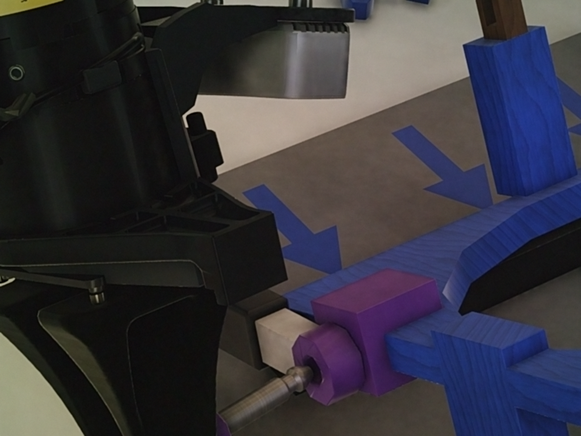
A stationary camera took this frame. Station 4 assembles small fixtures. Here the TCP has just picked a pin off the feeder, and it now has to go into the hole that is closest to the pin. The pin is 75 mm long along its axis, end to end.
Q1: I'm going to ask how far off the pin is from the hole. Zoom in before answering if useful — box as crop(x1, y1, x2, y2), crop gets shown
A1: crop(250, 320, 360, 430)
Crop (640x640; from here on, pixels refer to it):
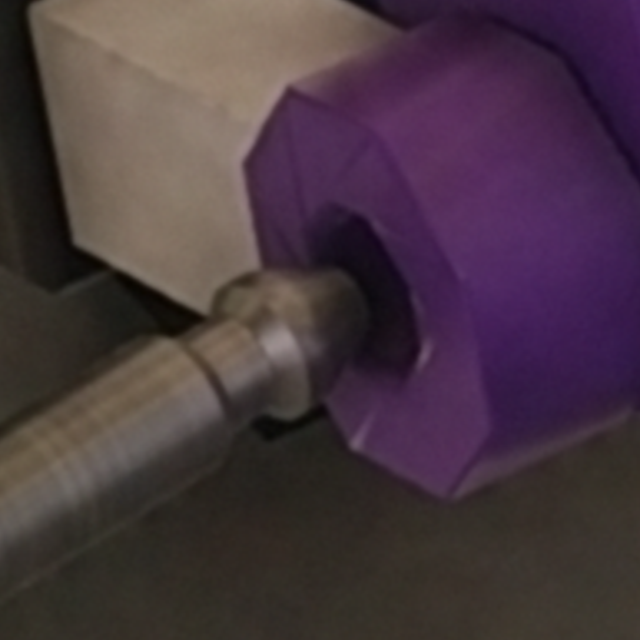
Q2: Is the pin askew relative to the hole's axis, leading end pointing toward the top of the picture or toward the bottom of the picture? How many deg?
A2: Up, 5 deg
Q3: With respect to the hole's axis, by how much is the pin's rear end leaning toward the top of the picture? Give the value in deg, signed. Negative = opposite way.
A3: -5
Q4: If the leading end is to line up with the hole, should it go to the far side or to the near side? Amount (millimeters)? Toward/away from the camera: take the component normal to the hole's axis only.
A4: 0.0 mm
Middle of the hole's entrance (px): [365, 292]
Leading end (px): [346, 298]
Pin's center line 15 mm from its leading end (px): [132, 429]
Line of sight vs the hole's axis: 65 deg
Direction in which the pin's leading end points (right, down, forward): [0.75, -0.42, 0.50]
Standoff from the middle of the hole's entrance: 1.1 mm
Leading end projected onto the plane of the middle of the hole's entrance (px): [363, 290]
